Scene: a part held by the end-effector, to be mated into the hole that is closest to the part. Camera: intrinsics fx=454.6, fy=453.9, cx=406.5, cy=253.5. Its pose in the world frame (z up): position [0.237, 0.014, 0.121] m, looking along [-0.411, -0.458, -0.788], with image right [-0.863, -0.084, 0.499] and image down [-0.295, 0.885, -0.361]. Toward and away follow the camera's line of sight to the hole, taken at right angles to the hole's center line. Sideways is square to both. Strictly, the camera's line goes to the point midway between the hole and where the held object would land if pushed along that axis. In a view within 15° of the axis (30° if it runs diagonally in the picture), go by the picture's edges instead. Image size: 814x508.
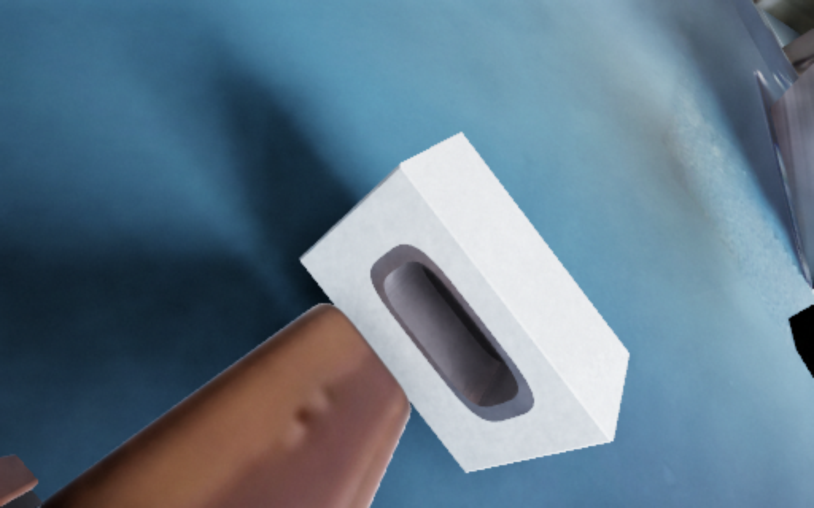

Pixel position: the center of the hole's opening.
[448, 336]
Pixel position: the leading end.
[361, 358]
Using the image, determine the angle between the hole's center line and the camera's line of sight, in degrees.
43
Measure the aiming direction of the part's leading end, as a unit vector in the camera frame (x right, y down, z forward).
[0.34, -0.32, 0.88]
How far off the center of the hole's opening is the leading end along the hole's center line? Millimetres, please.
3.2 mm
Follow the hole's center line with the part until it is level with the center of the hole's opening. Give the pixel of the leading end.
[368, 351]
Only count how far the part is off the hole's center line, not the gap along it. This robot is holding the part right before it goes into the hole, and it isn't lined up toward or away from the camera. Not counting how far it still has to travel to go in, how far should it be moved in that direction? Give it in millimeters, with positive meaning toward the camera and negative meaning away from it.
+22.5 mm
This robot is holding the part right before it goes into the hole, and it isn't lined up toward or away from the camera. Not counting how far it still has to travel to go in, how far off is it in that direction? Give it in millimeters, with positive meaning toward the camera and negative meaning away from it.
-22.5 mm
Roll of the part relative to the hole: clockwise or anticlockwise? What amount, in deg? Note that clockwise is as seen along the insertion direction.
2° clockwise
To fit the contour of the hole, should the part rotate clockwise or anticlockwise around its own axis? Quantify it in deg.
2° anticlockwise
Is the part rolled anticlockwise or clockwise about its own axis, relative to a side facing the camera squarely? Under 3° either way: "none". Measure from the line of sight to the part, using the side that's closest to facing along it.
Clockwise
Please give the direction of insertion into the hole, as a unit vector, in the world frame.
[-0.62, -0.76, -0.22]
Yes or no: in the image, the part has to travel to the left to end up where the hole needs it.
No
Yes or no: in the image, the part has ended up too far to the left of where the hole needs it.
Yes
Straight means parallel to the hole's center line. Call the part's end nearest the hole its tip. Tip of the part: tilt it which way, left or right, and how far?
4° to the right
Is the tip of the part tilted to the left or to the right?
The tip is tilted to the left.
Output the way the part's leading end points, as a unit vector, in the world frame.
[-0.56, -0.72, -0.41]
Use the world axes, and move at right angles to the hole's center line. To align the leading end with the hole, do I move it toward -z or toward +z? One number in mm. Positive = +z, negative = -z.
24.1
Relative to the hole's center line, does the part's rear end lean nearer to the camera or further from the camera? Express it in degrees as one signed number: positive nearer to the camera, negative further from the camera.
11
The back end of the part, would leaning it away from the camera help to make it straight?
Yes
